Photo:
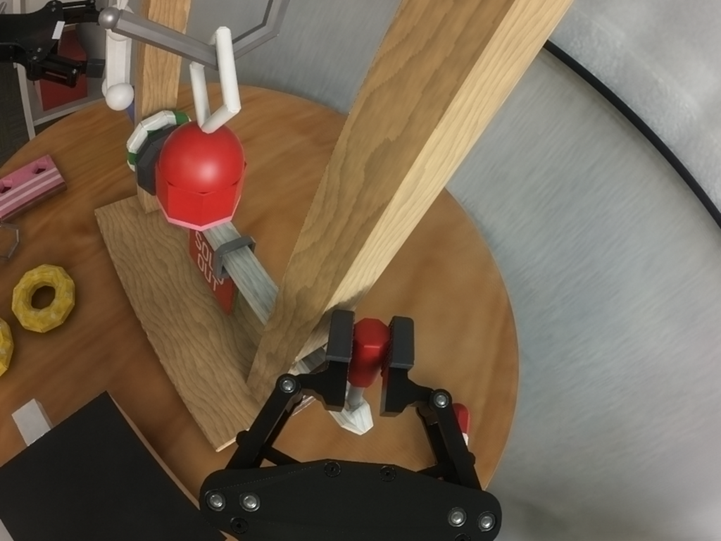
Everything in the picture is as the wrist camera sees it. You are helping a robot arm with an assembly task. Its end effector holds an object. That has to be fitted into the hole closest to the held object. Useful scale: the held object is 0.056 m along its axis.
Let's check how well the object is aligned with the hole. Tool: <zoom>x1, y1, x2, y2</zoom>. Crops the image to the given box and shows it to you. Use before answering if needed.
<zoom>320, 360, 420, 460</zoom>
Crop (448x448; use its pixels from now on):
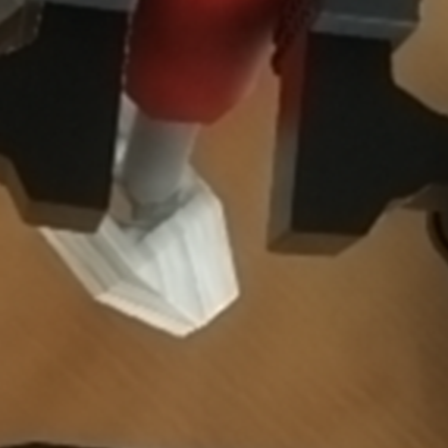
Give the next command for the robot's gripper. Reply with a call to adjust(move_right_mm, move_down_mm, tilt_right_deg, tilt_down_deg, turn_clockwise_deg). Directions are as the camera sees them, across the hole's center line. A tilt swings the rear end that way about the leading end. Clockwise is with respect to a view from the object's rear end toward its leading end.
adjust(-0.4, -1.1, 13, 9, 0)
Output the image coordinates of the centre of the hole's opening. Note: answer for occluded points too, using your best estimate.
[137, 185]
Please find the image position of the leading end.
[145, 192]
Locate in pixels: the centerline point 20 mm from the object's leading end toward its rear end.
[171, 100]
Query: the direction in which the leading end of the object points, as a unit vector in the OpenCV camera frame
[-0.14, 0.72, 0.68]
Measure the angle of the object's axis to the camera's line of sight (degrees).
27°
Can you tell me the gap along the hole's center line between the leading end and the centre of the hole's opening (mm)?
1.3 mm
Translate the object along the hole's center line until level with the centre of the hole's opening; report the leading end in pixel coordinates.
[141, 195]
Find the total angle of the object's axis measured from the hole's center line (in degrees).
16°
